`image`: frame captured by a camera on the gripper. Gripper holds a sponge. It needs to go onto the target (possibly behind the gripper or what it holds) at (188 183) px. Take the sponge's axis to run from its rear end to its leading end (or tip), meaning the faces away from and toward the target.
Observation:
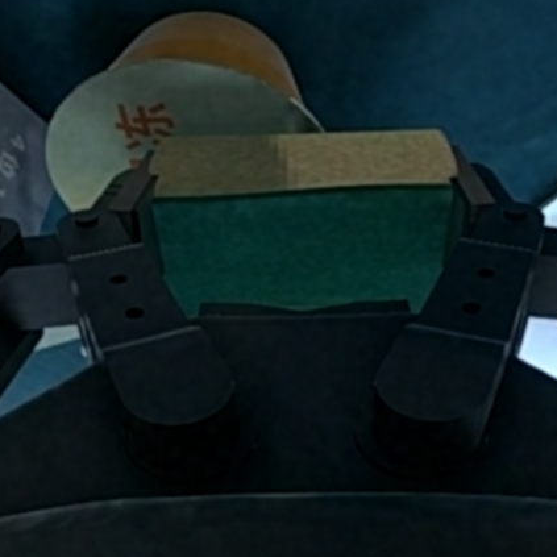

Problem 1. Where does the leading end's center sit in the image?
(311, 290)
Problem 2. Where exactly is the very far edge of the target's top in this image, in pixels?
(193, 268)
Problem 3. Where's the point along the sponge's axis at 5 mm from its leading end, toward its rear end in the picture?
(311, 302)
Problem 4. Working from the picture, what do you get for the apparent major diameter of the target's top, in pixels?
297 px
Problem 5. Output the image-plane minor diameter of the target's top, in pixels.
202 px
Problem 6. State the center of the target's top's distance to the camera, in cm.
17.2 cm
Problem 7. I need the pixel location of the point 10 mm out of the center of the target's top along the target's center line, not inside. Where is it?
(184, 210)
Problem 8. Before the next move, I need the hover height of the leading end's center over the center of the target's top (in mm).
12.6 mm
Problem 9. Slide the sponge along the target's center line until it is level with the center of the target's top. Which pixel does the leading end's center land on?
(310, 256)
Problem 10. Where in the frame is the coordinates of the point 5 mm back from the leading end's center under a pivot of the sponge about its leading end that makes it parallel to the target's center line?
(311, 304)
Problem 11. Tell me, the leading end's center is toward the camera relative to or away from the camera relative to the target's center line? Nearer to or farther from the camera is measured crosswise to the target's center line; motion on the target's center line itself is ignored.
Away
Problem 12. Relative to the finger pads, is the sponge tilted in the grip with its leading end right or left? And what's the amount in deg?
Left, 0.7 degrees
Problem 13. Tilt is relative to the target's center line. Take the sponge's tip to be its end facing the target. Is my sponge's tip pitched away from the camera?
Yes.
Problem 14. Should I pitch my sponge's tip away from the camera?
No.
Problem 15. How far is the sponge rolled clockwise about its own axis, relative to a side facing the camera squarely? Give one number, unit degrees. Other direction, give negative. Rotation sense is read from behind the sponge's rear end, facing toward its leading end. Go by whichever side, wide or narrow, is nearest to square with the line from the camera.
-0.3
